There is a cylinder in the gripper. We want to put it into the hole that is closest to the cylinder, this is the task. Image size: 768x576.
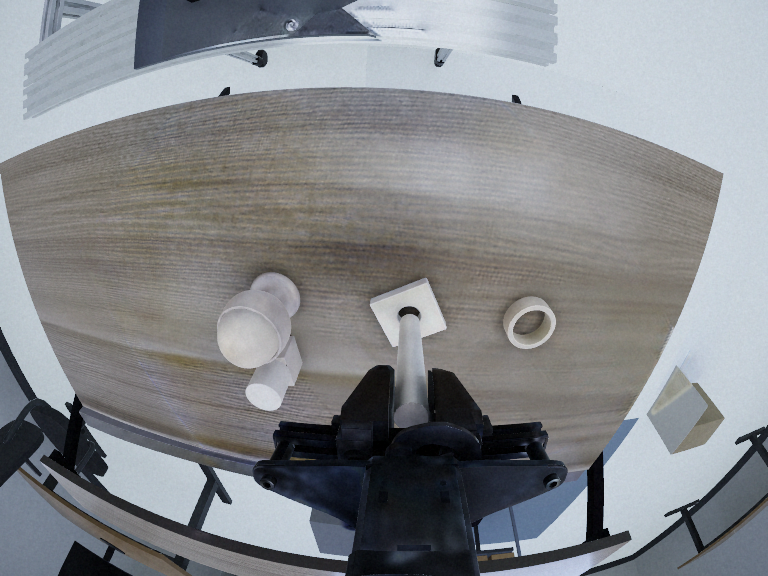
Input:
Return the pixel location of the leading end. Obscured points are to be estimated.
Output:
(409, 323)
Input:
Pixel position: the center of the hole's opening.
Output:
(409, 316)
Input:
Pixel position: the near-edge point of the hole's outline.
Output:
(408, 306)
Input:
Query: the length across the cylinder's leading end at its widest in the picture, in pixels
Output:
20
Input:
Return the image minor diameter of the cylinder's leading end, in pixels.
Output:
19
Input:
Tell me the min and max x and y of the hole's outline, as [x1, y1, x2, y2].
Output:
[397, 306, 420, 326]
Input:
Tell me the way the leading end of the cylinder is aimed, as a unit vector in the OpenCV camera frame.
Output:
[0.05, -0.22, 0.97]
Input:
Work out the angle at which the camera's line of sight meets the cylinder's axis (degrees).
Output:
19
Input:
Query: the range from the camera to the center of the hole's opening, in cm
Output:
24.9 cm
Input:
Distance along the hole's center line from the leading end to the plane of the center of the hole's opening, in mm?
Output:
4.9 mm
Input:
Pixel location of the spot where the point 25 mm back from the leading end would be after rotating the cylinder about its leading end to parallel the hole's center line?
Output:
(410, 343)
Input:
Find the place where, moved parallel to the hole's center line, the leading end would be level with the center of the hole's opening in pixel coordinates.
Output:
(409, 319)
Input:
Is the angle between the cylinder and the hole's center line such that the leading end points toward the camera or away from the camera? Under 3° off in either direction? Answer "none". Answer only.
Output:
away
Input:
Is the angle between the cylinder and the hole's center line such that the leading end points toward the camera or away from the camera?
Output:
away
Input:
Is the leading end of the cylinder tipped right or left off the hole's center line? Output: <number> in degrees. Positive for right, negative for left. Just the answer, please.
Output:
-1
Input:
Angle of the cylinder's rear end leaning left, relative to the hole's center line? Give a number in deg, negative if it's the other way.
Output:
-1
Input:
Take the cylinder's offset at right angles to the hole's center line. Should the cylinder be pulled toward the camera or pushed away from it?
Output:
pulled
